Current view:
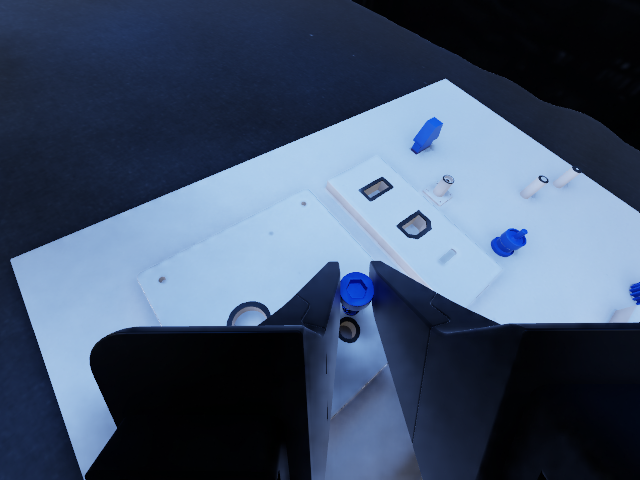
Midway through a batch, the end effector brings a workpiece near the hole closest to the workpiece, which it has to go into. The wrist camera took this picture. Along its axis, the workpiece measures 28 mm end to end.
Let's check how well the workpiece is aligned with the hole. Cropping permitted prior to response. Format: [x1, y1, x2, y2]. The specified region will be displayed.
[300, 260, 400, 360]
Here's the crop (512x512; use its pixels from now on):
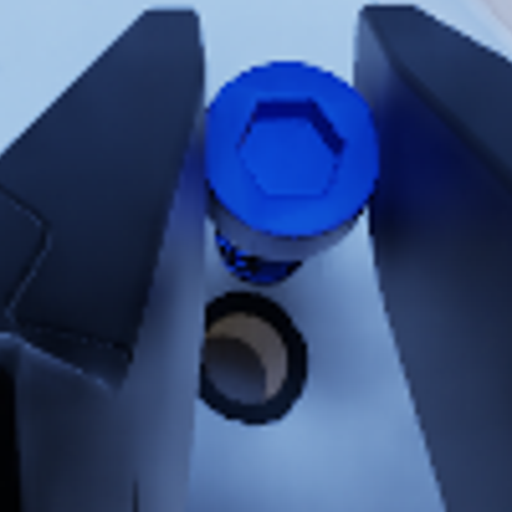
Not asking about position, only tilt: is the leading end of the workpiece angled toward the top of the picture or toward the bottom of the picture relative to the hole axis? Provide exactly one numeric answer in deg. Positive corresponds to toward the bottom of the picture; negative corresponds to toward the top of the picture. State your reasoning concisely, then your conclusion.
Leading end at (261, 237)
20 mm back along its center line: (278, 176)
If it were straight, that would be at (322, 159)
The difference has a component of 17.5 px toward the bottom of the picture
At about 12.76 px/mm, that's 17.5 / 12.76 = 1.4 mm
Its rear end leans asin(1.4 / 20) = 4° that way, so its leading end points toward the top of the picture
Final answer: -4
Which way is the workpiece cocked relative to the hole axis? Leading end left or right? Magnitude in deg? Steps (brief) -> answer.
Leading end at (261, 237)
20 mm back along its center line: (278, 176)
If it were straight, that would be at (322, 159)
The difference has a component of 44.2 px left
At about 12.94 px/mm, that's 44.2 / 12.94 = 3.4 mm
Its rear end leans asin(3.4 / 20) = 10° that way, so its leading end points right
Final answer: 10° right
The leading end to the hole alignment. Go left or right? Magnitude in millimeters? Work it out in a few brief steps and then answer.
Leading end at (261, 237), hole at (246, 357)
Gap along the axis ≈ 21.8 mm
Pushed straight in, it lands at (212, 301)
Its miss has a component of 31.2 px left
Scale that way ≈ 9.8 px/mm
Offset = 31.2 / 9.8 = 3.2 mm
Final answer: 3.2 mm right
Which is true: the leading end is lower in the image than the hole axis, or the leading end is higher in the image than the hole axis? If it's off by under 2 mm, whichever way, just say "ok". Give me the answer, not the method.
Higher
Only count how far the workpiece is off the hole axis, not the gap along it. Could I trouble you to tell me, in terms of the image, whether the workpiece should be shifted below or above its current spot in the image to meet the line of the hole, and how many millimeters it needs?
Below, 5.4 mm
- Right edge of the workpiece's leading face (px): (309, 237)
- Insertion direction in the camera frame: [-0.13, 0.50, 0.86]
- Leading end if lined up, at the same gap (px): (301, 300)
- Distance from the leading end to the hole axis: 6.2 mm
